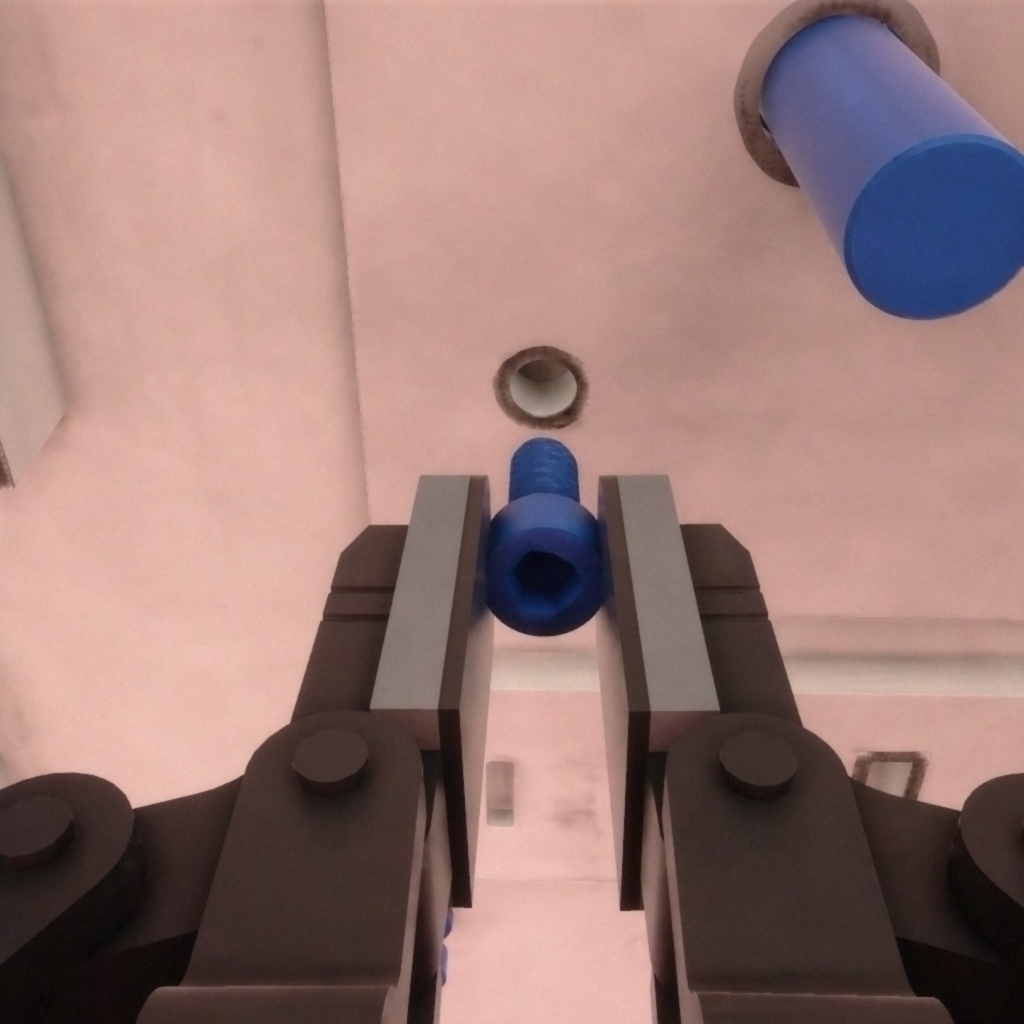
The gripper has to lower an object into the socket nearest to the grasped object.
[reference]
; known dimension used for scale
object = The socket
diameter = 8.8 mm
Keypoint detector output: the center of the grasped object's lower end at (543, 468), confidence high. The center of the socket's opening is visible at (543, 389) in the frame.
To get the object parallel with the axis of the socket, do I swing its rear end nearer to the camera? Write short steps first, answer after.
Leading end at (543, 468)
20 mm back along its center line: (544, 546)
If it were straight, that would be at (545, 572)
The difference has a component of 25.0 px nearer to the camera
At about 7.44 px/mm, that's 25.0 / 7.44 = 3.4 mm
Its rear end leans asin(3.4 / 20) = 10° that way, so its leading end points further from the camera
So: no
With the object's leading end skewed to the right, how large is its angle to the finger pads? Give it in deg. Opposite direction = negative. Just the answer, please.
0
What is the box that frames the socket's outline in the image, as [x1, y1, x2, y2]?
[509, 359, 576, 418]
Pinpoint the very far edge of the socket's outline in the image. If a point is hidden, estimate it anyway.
(543, 418)
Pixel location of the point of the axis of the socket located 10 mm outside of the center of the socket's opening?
(543, 429)
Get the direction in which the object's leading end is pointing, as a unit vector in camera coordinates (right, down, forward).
[0.02, -0.44, 0.90]
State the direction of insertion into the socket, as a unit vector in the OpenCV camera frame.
[0.02, -0.59, 0.81]
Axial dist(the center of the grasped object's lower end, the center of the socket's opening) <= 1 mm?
no
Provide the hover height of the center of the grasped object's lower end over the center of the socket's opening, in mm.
15.7
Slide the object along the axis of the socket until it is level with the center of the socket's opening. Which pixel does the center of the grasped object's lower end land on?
(543, 402)
